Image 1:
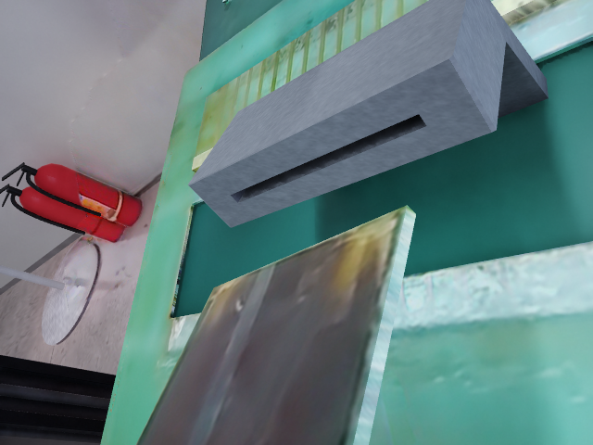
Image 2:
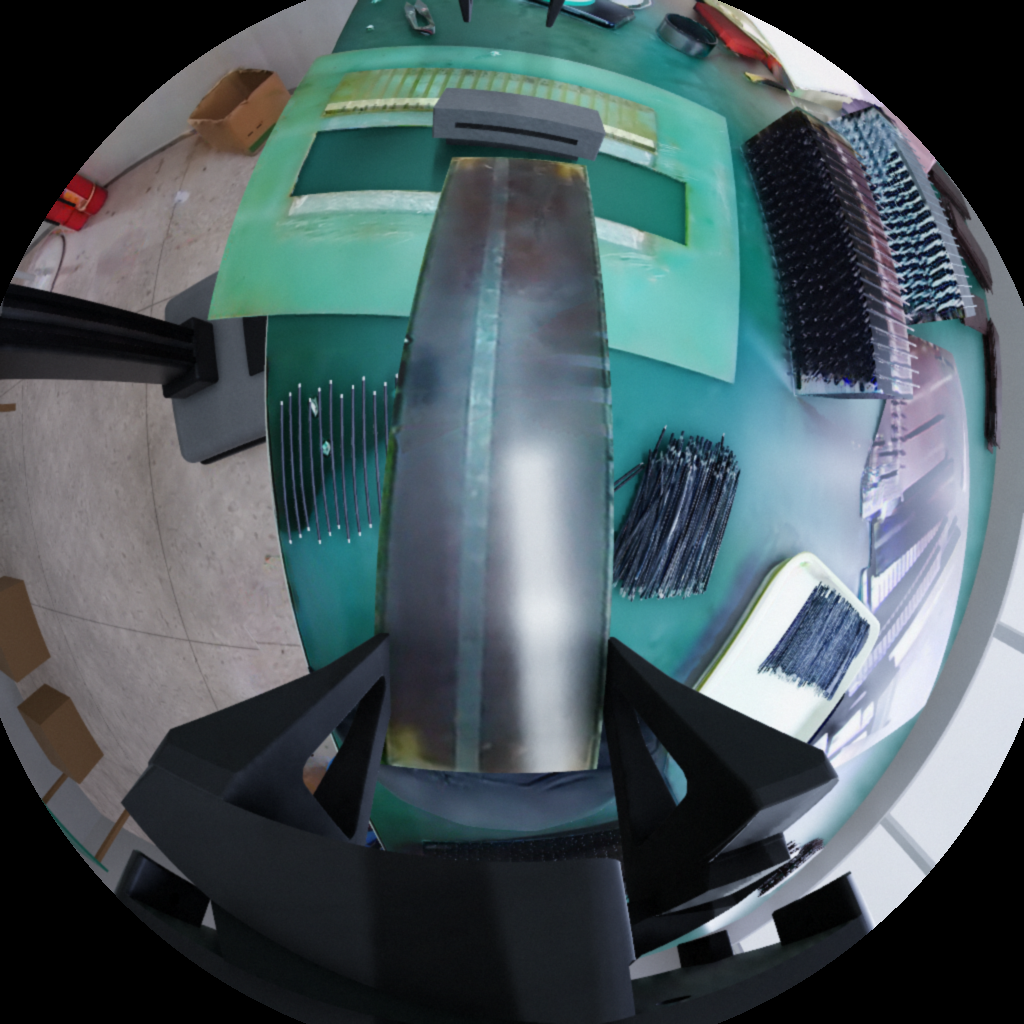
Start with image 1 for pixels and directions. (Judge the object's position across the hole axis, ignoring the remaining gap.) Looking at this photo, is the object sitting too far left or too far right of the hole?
It's sitting too far right.

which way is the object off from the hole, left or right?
right

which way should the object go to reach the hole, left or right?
left

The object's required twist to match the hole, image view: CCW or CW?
CW

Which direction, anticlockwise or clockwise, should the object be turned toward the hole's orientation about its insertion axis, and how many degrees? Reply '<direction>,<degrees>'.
clockwise,6
